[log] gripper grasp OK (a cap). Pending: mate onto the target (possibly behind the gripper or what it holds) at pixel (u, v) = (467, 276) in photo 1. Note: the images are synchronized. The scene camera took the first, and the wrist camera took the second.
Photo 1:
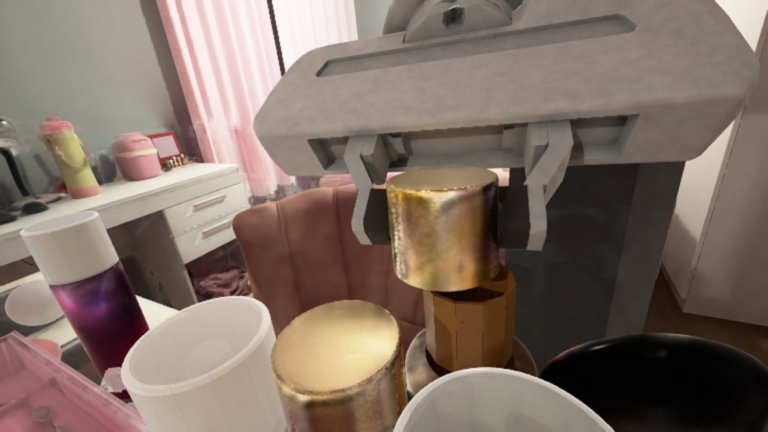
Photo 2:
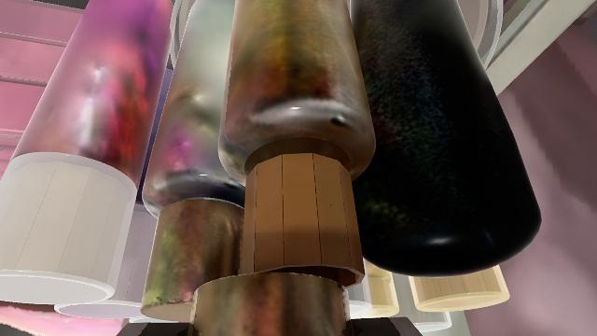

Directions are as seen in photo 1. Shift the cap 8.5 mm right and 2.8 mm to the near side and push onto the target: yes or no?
No. Tilt the cap's rear end 3° to the near side, pivoting on its leading end. Then make that move, and guide it straight on.
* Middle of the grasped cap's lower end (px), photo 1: (444, 263)
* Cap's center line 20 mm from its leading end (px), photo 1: (442, 215)
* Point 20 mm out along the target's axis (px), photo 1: (467, 228)
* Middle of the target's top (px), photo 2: (303, 282)
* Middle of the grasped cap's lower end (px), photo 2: (272, 296)
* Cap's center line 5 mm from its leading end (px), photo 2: (271, 316)
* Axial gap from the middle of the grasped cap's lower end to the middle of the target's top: 3.7 mm
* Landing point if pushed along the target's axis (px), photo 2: (272, 281)
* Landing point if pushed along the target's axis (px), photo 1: (445, 272)
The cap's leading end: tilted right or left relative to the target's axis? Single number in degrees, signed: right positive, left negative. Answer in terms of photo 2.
1
